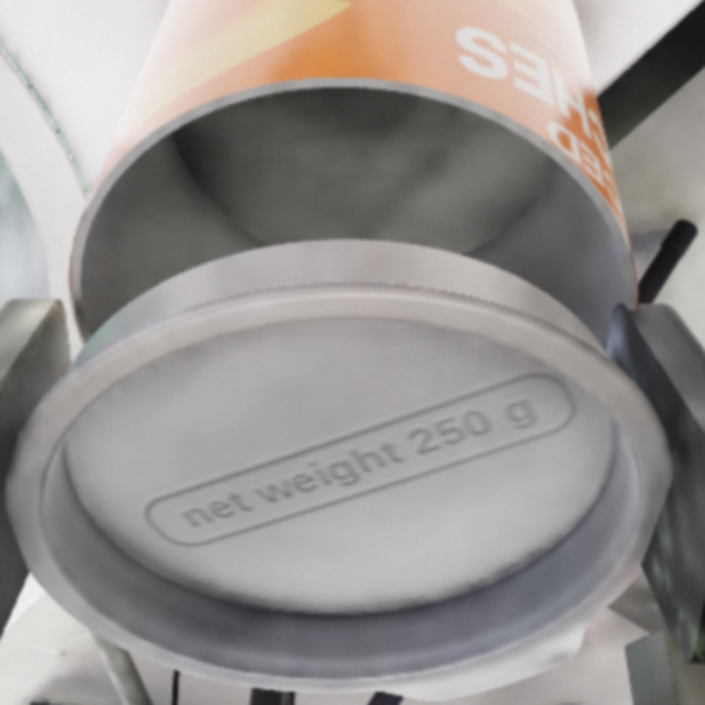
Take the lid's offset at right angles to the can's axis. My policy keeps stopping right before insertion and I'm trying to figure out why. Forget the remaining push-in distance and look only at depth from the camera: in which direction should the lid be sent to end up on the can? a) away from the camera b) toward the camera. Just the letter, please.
b
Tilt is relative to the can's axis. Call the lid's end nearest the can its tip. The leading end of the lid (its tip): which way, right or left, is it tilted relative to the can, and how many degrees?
Left, 4.6°
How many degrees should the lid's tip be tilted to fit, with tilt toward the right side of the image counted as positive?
4.6°
